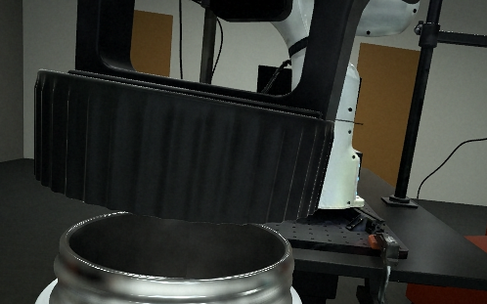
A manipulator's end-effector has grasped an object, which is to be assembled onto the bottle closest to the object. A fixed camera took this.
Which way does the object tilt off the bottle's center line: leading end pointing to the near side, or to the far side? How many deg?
Far side, 1°

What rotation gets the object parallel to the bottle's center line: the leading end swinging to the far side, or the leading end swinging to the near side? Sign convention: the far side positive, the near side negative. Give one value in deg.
-1

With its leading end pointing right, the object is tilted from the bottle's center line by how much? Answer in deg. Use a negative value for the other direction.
-2

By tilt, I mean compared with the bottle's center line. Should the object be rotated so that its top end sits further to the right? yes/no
no
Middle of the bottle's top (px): (184, 235)
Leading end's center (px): (189, 184)
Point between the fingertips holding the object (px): (226, 0)
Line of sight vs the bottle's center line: 72°
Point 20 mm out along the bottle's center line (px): (190, 160)
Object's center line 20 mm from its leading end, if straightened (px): (195, 106)
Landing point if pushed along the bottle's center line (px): (185, 234)
